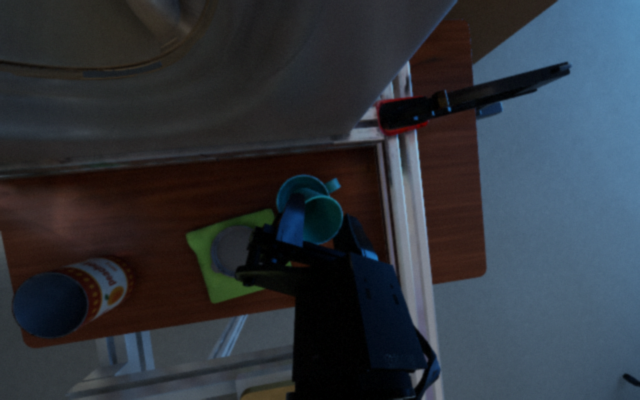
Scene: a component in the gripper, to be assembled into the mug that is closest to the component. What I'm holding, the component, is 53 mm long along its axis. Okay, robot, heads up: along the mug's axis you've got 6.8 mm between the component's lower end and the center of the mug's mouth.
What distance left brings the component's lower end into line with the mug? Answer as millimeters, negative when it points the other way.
-0.3
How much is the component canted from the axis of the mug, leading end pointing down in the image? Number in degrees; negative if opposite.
-15
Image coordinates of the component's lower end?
[303, 201]
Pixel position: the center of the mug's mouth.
[303, 201]
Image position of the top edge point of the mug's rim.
[303, 176]
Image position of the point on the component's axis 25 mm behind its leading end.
[309, 209]
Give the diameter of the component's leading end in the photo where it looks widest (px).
29
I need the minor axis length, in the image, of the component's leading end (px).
26
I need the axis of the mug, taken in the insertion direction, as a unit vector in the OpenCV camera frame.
[-0.10, -0.03, 1.00]
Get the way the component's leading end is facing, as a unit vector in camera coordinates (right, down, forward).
[-0.32, -0.28, 0.90]
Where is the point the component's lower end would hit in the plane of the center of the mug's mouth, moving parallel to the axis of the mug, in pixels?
[303, 201]
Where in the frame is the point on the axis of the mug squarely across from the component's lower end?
[303, 201]
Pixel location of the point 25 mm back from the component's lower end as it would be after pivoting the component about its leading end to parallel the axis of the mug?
[303, 202]
